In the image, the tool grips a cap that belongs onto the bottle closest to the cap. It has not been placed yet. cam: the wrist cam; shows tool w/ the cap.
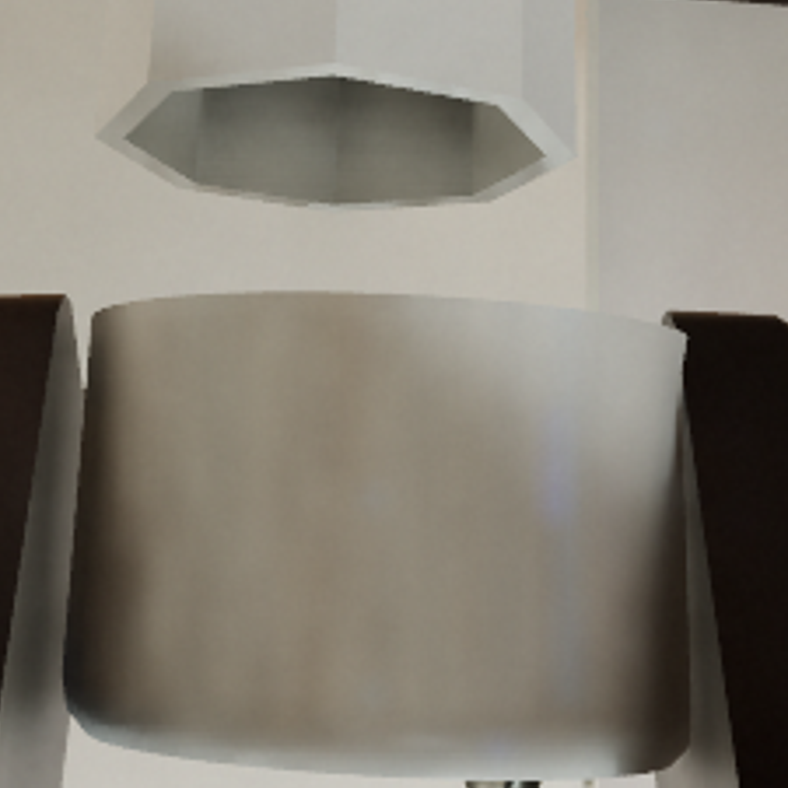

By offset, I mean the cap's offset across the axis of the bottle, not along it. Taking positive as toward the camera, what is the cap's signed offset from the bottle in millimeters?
-1.9 mm
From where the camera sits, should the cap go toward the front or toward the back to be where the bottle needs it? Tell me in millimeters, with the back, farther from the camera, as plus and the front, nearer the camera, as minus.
-1.9 mm
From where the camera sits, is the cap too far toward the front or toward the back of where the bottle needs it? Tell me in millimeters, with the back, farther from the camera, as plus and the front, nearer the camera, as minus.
+1.9 mm
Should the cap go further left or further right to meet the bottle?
left
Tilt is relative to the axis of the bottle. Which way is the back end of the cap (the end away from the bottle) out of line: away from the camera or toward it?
Away from the camera
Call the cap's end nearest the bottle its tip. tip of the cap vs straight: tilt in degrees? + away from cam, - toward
-5°
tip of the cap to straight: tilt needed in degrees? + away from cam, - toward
+5°
